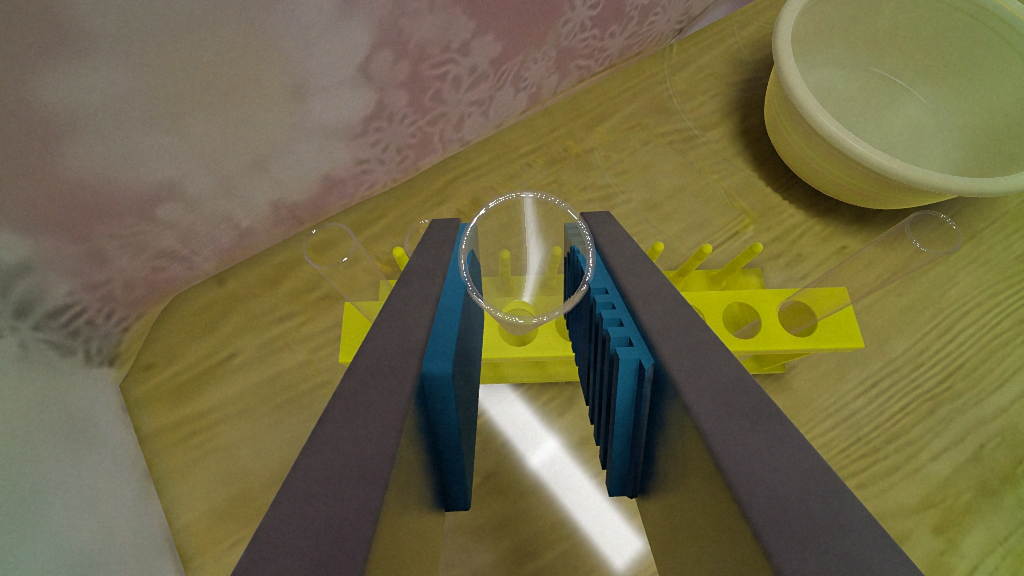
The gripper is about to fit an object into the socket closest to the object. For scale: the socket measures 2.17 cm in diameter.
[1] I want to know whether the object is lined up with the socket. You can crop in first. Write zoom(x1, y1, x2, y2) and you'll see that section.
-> zoom(430, 250, 570, 390)
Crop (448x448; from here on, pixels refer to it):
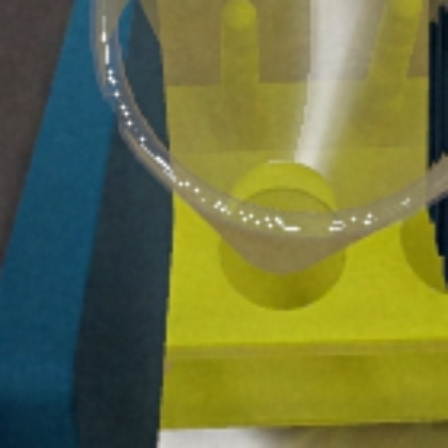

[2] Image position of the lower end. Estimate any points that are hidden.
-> [281, 219]

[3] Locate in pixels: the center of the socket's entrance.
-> [282, 247]

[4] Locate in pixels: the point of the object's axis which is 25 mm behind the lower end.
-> [282, 211]

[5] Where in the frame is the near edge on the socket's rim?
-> [277, 309]

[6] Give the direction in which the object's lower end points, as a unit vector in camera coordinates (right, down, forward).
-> [0.01, 0.12, 0.99]

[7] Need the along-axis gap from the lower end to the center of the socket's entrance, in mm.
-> 10.0 mm

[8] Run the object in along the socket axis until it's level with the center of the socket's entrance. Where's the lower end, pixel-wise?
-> [280, 235]

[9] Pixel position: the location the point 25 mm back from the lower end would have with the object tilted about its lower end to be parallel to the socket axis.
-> [285, 172]

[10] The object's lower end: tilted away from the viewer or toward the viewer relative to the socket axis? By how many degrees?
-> away, 14 degrees

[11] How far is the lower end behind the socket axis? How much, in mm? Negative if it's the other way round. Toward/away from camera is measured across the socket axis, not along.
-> 2.2

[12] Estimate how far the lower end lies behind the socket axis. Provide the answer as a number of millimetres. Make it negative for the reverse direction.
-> 2.2
